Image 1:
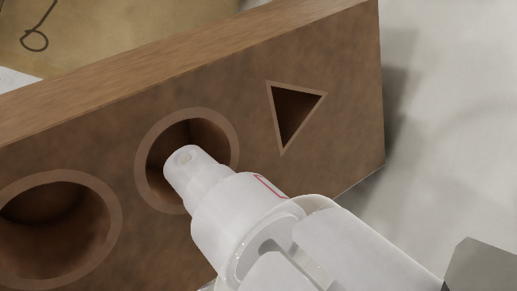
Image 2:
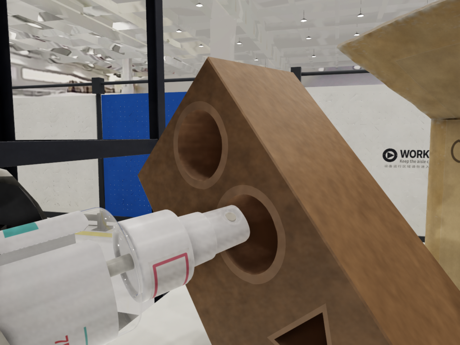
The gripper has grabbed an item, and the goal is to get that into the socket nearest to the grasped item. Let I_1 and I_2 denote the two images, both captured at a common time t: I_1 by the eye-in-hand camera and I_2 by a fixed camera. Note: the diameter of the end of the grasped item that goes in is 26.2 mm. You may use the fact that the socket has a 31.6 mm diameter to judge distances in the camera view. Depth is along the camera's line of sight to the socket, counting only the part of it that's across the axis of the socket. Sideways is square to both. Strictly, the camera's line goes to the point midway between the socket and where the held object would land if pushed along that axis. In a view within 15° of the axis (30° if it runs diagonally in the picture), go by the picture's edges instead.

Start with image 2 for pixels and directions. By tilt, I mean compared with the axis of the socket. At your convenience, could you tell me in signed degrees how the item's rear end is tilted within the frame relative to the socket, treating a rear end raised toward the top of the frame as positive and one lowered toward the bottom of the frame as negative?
-6°
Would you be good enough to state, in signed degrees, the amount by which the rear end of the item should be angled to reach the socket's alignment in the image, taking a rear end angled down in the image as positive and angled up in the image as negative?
-6°
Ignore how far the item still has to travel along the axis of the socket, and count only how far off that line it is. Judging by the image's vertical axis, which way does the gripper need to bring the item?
Down
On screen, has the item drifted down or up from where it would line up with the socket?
Up
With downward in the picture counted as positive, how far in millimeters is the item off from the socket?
-4.9 mm
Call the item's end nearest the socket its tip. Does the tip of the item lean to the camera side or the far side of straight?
It leans to the camera side, by 10°.
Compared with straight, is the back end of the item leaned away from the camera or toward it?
Away from the camera
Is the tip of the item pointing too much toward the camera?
Yes
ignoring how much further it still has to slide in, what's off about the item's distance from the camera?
it's too close
